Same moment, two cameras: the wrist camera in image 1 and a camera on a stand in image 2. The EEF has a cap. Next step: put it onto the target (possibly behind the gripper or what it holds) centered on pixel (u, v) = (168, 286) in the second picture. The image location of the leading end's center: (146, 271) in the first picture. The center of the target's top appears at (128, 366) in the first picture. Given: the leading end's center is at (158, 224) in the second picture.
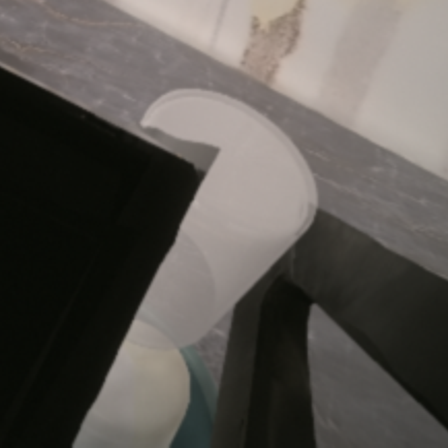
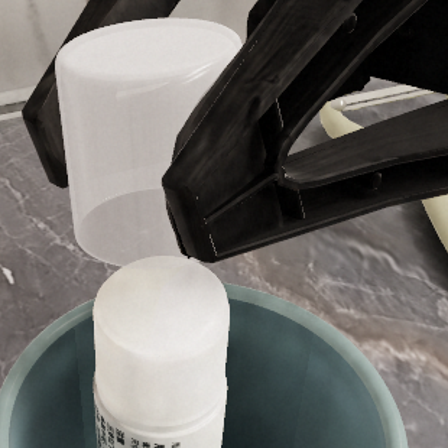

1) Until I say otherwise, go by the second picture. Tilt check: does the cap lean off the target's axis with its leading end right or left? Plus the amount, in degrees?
right, 3.4°
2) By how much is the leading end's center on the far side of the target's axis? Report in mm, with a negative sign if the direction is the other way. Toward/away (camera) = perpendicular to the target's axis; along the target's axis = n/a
-4.5
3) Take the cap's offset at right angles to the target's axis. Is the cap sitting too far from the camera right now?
No
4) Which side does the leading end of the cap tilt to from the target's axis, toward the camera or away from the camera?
toward
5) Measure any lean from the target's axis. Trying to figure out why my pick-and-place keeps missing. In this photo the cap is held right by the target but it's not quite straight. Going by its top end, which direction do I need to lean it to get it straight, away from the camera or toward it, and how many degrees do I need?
Toward the camera, 11.8°
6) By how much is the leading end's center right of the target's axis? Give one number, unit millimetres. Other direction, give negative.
-1.7
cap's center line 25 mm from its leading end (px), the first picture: (225, 167)
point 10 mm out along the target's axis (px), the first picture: (143, 328)
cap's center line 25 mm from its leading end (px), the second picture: (147, 64)
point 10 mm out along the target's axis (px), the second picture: (169, 242)
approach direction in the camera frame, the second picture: [0.09, 0.71, 0.69]
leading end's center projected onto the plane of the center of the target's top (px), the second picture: (158, 305)
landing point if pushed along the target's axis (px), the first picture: (120, 341)
